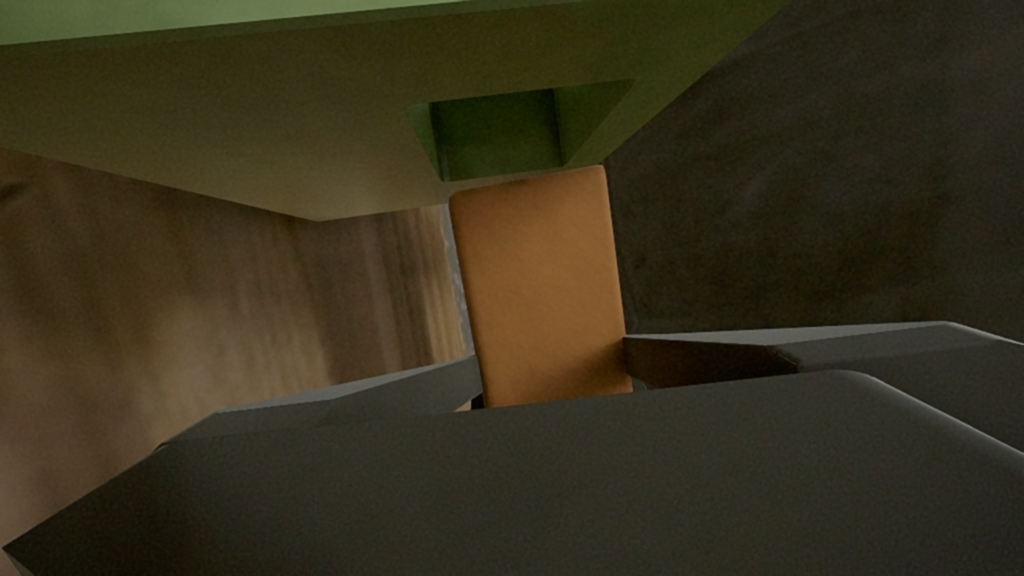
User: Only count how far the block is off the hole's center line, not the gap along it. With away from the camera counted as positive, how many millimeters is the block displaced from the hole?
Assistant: 15.7 mm

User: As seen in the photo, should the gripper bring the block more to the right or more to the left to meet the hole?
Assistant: It should bring it more to the left.
